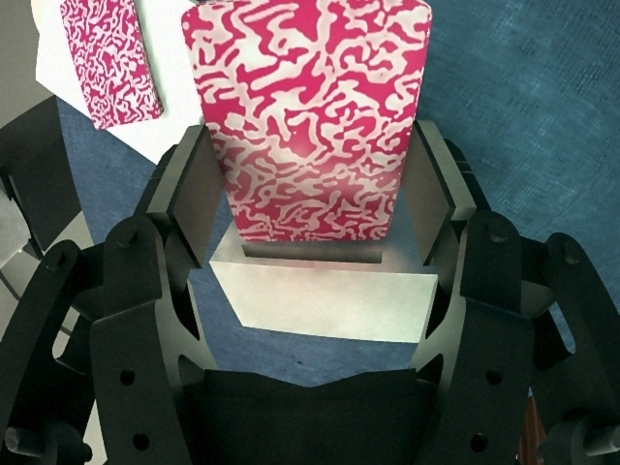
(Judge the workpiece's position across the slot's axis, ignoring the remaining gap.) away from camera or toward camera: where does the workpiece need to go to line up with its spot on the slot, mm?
toward camera, 3.9 mm

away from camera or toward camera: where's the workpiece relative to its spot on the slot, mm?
away from camera, 3.9 mm

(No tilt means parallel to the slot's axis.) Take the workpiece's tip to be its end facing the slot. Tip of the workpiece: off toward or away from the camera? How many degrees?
Away, 11.2°

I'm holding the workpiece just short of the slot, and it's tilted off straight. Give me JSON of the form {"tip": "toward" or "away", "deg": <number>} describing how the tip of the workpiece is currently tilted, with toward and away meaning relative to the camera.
{"tip": "away", "deg": 11.2}

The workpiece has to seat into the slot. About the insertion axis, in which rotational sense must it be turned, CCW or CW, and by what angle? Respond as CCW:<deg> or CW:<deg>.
CW:10.2

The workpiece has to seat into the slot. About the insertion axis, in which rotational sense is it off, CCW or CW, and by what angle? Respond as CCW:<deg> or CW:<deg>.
CCW:10.2

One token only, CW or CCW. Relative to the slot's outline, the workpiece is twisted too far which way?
CCW

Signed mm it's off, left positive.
-4.1 mm

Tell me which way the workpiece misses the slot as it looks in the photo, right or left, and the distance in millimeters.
Right, 4.1 millimeters

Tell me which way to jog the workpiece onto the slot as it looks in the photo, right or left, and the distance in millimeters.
Left, 4.1 millimeters

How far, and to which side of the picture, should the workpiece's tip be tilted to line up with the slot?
4.7° to the right

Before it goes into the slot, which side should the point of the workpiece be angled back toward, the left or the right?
It should be angled back toward the right.

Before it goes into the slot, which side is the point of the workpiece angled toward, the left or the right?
It's angled toward the left.
